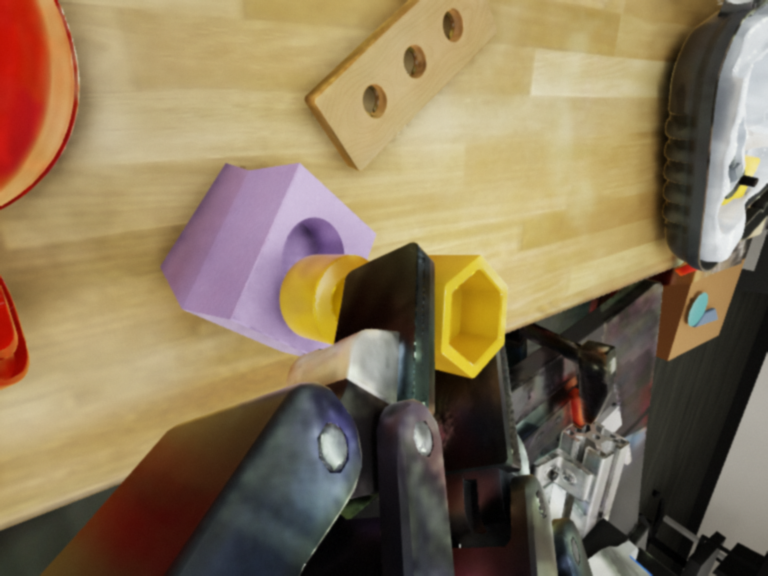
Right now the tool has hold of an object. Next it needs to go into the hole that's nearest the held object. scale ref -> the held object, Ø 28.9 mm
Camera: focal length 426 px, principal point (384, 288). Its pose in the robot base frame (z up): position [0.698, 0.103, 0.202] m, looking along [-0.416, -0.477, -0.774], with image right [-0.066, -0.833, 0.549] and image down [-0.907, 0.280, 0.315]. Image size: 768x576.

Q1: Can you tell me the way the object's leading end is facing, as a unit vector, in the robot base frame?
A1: [-0.20, 0.20, -0.96]
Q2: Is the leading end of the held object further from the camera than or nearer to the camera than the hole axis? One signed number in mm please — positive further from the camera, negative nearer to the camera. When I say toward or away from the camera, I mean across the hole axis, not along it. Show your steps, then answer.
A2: Leading end at (316, 296), hole at (315, 260)
Gap along the axis ≈ 6.4 mm
Pushed straight in, it lands at (303, 295)
Its miss has a component of 8.7 px nearer to the camera
Scale that way ≈ 2.11 px/mm
Offset = 8.7 / 2.11 = 4.1 mm
So: -4.1
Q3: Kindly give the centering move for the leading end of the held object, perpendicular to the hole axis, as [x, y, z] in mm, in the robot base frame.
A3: [9.7, -8.0, -4.3]
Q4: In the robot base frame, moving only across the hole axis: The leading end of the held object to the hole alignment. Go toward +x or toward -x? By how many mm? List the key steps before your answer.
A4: Move toward the bottom of the picture ≈ -12.7 mm, along [-0.90, 0.35, 0.26]
Move further from the camera ≈ 4.1 mm, along [-0.41, -0.87, -0.26]
x: -12.7 × -0.9 + 4.1 × -0.41 = 9.7 mm
So: +x, 9.7 mm
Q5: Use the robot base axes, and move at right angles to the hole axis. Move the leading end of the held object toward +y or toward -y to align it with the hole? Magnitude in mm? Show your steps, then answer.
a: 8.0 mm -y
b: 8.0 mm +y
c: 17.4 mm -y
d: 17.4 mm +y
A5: Move toward the bottom of the picture ≈ -12.7 mm, along [-0.90, 0.35, 0.26]
Move further from the camera ≈ 4.1 mm, along [-0.41, -0.87, -0.26]
y: -12.7 × 0.35 + 4.1 × -0.87 = -8.0 mm
So: a
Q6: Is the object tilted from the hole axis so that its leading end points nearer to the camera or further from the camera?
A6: Further
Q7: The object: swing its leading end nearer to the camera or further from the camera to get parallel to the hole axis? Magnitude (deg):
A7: Nearer, 9°
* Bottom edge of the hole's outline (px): (311, 302)
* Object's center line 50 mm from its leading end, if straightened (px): (443, 313)
